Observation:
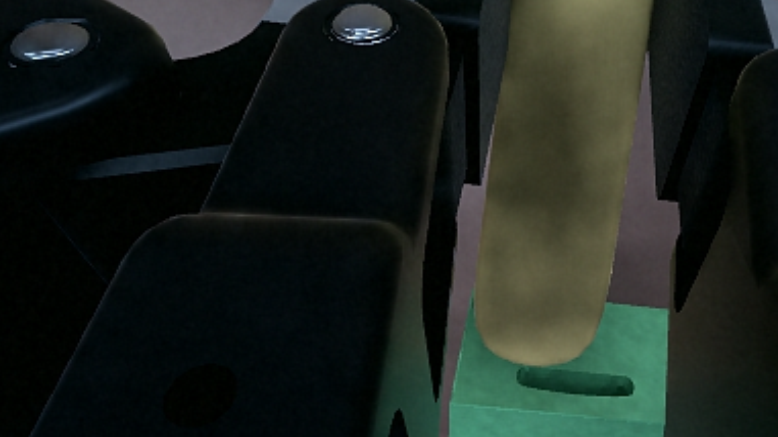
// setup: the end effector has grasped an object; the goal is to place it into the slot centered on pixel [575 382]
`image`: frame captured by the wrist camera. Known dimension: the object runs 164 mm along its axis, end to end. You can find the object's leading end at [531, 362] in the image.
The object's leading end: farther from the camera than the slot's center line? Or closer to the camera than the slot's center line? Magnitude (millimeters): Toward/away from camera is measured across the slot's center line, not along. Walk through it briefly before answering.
Leading end at [531, 362], slot at [575, 382]
Gap along the axis ≈ 8.9 mm
Pushed straight in, it lands at [527, 387]
Its miss has a component of 14.1 px closer to the camera
Scale that way ≈ 4.05 px/mm
Offset = 14.1 / 4.05 = 3.5 mm
=> Closer, 3.5 mm
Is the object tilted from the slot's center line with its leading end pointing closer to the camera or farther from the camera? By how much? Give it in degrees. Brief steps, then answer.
If it were straight, the object would be seen about 36° from end-on
It's seen about 42° from end-on
Its back end leans 42 - 36 = 6° farther from the camera, so its leading end points closer to the camera
=> Closer, 6°
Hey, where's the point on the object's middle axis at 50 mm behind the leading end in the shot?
[563, 144]
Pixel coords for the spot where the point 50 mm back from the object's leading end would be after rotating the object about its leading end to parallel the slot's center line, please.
[562, 162]
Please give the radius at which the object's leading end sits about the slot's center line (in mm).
10.6 mm
